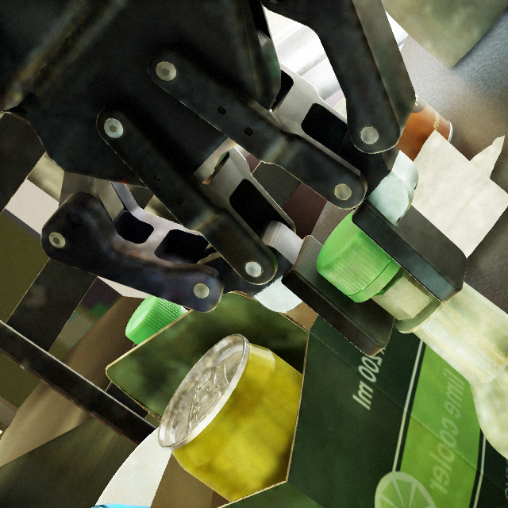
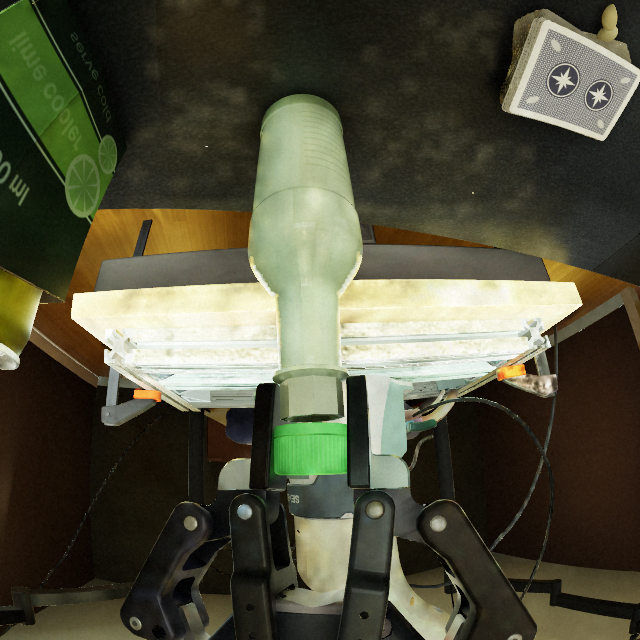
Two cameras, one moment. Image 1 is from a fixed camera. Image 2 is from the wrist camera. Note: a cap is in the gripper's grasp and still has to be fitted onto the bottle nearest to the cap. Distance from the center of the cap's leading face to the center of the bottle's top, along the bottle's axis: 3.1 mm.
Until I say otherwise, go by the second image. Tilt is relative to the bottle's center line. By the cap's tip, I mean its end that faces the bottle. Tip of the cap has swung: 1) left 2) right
2
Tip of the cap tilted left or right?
Right
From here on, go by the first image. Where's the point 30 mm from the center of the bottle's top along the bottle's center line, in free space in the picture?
[317, 208]
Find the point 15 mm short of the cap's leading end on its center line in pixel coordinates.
[344, 237]
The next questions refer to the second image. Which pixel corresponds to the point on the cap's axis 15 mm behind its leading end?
[314, 472]
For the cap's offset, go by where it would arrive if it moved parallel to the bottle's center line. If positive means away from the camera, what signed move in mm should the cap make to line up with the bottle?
-2.0 mm
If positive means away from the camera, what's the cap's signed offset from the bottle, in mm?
+2.0 mm
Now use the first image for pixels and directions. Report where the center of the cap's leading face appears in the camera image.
[382, 267]
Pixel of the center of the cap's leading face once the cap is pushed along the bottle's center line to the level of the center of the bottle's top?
[390, 273]
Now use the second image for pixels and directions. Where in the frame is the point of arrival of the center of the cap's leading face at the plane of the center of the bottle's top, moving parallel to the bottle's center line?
[312, 419]
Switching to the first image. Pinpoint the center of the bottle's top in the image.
[391, 269]
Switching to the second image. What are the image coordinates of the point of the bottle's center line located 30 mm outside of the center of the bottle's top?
[317, 508]
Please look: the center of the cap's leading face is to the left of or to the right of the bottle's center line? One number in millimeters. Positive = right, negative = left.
0.0
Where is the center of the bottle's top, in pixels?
[312, 418]
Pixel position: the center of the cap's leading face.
[313, 428]
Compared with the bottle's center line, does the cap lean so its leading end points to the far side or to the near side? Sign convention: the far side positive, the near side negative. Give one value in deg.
2
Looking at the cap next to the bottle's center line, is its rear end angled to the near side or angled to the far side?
Near side
